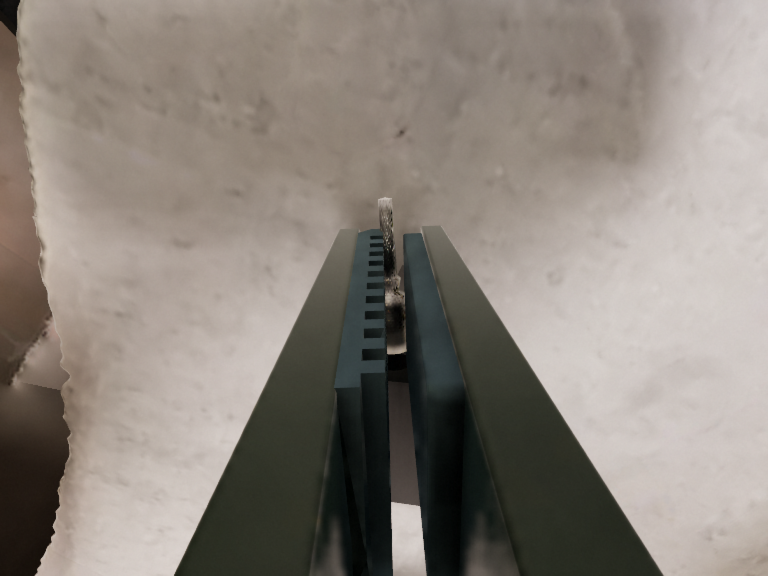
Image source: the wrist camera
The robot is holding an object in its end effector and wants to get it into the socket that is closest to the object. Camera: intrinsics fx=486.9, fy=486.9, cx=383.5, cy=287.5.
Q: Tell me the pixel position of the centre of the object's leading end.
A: x=394, y=351

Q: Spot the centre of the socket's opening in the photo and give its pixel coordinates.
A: x=393, y=361

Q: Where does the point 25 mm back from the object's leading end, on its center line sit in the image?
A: x=385, y=209

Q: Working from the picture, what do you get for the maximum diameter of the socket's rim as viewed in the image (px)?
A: 35 px

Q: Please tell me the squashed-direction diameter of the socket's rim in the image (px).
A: 18 px

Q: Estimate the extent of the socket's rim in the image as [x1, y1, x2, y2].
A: [376, 352, 411, 370]

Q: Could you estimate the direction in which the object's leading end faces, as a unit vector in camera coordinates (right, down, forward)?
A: [0.06, 0.96, 0.28]

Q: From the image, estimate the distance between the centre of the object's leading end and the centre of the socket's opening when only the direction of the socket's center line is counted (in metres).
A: 0.0036 m

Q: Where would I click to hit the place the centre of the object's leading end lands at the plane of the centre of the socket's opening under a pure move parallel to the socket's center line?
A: x=394, y=369

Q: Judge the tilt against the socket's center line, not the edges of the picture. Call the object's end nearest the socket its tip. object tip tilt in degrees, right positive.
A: 3

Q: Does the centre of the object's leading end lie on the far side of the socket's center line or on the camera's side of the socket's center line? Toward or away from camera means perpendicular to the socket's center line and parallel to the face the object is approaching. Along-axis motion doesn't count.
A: camera's side

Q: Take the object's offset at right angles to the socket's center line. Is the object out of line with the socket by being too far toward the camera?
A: Yes

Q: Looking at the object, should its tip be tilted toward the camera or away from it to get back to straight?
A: away

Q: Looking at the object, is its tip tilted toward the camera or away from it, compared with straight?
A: toward

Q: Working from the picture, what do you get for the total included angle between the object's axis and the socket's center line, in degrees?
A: 6°
